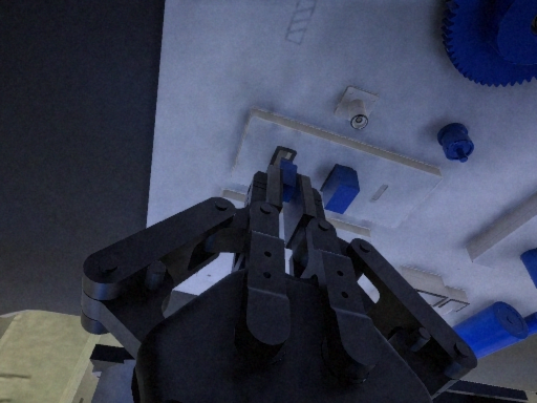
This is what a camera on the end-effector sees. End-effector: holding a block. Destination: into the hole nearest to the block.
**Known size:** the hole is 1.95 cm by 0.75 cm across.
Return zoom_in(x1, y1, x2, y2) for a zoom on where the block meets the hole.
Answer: zoom_in(230, 130, 340, 240)
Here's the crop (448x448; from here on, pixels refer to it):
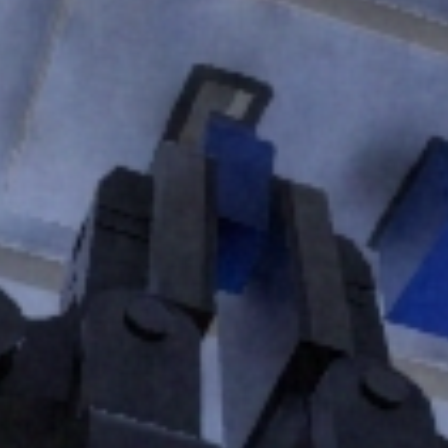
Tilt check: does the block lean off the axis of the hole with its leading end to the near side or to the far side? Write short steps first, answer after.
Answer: If it were straight, the block would be seen about 41° from end-on
It's seen about 23° from end-on
Its tail end leans 41 - 23 = 18° to the near side, so its leading end points to the far side
Answer: Far side
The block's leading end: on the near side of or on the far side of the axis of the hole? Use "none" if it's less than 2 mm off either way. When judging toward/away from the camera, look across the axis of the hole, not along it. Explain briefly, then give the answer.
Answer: Leading end at x=210, y=174, hole at x=206, y=137
Gap along the axis ≈ 4.6 mm
Pushed straight in, it lands at x=212, y=153
Its miss has a component of 15.0 px to the far side
Scale that way ≈ 5.34 px/mm
Offset = 15.0 / 5.34 = 2.8 mm
Answer: Far side
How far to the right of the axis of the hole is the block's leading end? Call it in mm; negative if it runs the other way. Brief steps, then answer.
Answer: Leading end at x=210, y=174, hole at x=206, y=137
Gap along the axis ≈ 4.6 mm
Pushed straight in, it lands at x=212, y=153
Its miss has a component of 6.9 px right
Scale that way ≈ 6.93 px/mm
Offset = 6.9 / 6.93 = 1.0 mm
Answer: +1.0
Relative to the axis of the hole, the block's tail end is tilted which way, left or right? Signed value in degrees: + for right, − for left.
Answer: +5
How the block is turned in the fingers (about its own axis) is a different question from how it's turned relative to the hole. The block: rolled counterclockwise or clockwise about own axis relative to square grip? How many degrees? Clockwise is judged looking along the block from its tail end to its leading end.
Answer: Counterclockwise, 1°
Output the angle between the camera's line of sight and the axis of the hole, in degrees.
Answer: 40°
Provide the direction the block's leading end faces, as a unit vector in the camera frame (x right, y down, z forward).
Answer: [-0.02, -0.46, 0.89]
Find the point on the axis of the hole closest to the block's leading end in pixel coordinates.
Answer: x=205, y=158
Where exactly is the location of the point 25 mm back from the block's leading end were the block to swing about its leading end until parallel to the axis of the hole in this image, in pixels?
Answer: x=200, y=300
